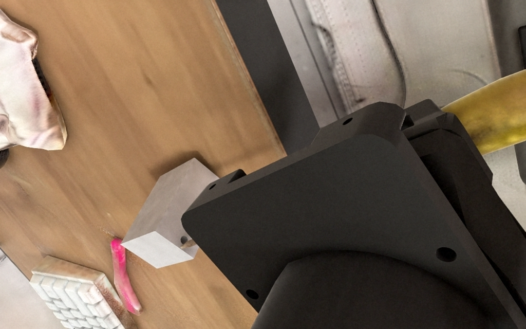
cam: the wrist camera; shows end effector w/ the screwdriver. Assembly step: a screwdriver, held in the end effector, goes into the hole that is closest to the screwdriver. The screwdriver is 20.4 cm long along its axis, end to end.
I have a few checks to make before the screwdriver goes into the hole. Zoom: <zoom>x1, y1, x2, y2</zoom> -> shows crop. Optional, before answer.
<zoom>120, 200, 220, 300</zoom>
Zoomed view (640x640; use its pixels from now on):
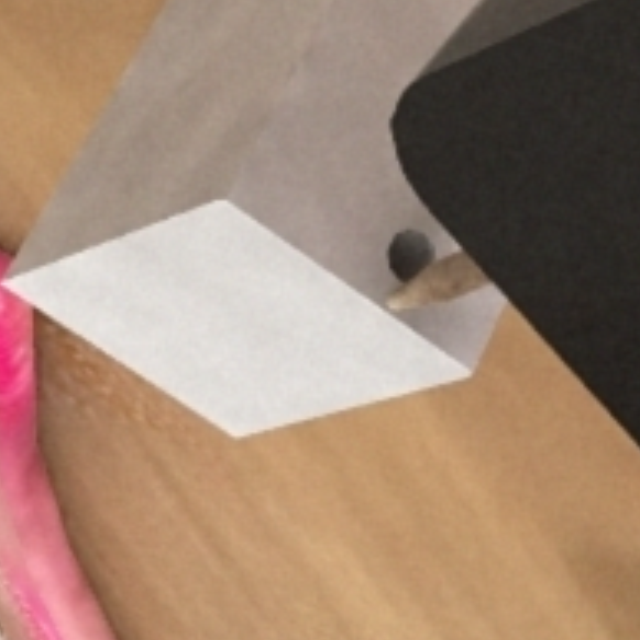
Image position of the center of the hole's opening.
[412, 257]
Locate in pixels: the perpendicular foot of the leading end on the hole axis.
[413, 256]
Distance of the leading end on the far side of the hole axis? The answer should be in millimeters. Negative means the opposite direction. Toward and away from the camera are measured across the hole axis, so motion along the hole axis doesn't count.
-3
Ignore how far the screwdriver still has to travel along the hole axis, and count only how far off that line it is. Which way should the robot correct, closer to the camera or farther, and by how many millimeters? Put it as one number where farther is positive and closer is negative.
+3 mm
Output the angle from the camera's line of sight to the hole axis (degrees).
33.9°
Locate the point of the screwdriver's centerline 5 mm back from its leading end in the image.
[427, 288]
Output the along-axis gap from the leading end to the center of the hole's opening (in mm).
0 mm
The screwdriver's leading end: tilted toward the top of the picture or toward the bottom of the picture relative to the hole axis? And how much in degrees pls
down, 3.8°
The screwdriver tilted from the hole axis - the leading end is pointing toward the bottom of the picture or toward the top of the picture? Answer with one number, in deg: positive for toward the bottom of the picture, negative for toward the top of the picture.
3.8
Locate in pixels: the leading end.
[393, 302]
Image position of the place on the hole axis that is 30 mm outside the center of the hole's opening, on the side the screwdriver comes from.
[597, 197]
